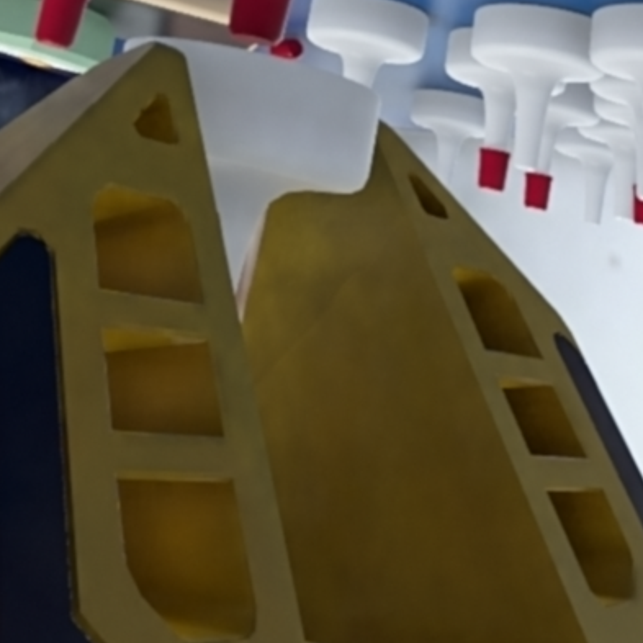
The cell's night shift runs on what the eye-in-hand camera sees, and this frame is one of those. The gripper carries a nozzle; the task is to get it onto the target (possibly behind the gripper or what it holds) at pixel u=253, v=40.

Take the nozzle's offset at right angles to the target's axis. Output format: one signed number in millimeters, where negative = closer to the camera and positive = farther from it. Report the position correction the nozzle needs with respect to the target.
3.6

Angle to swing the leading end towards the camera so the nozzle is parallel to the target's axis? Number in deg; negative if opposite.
0

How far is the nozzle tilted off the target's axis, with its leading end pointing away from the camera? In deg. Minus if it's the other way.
0

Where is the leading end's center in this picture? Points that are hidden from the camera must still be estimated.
(252, 71)

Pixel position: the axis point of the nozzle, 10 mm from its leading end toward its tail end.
(235, 153)

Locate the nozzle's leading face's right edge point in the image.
(380, 100)

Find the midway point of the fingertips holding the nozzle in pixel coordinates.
(239, 87)

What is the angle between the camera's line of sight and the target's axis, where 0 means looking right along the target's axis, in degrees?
80

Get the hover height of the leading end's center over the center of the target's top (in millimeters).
4.4

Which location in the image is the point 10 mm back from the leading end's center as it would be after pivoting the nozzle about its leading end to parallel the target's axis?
(235, 153)

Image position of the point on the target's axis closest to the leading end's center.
(246, 74)

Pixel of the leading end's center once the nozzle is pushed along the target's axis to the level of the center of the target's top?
(259, 36)
